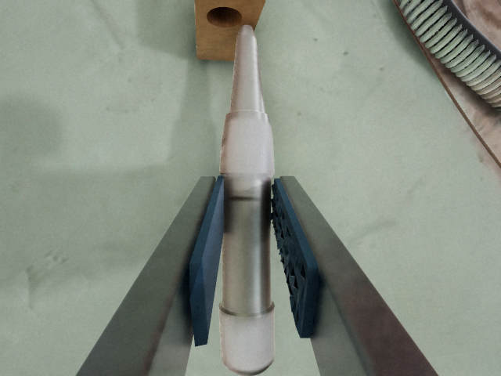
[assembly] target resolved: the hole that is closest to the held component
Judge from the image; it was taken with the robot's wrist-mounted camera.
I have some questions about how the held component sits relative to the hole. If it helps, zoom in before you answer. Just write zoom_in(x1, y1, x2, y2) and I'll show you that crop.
zoom_in(190, 0, 350, 160)
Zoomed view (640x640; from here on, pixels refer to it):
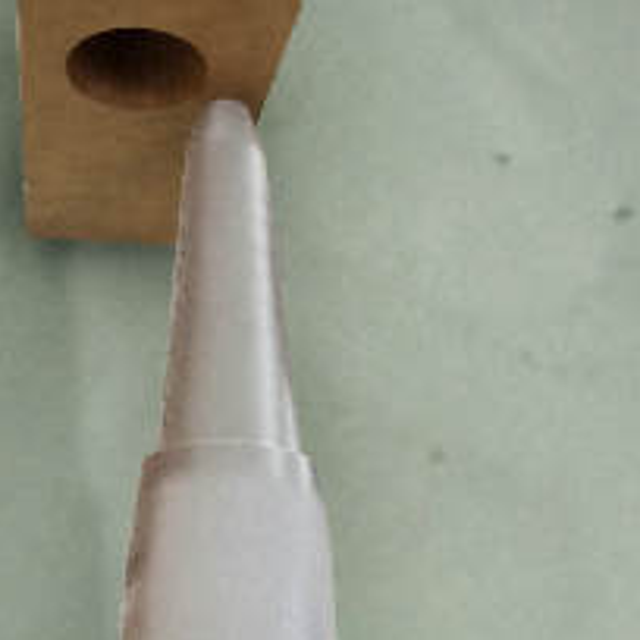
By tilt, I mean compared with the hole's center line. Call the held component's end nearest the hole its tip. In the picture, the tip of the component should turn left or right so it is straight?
left
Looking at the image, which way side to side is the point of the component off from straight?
Right
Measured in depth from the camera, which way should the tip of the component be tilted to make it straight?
Toward the camera
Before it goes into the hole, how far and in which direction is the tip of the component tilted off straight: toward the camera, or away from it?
6° away from the camera
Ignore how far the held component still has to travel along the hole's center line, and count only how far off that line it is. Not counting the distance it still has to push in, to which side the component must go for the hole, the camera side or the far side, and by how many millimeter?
To the camera side, 4.5 mm.
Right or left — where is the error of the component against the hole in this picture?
Right
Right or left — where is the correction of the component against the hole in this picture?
Left
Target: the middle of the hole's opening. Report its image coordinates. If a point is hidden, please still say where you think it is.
[137, 72]
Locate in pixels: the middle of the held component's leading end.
[224, 115]
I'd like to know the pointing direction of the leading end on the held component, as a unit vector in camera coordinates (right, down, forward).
[-0.01, -1.00, 0.02]
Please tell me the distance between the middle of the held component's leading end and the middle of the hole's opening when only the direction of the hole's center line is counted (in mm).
1.5
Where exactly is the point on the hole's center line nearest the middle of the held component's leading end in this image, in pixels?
[138, 88]
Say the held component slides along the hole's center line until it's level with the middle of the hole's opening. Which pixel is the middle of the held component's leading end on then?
[223, 99]
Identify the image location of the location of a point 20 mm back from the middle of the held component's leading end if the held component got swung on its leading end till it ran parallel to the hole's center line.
[230, 324]
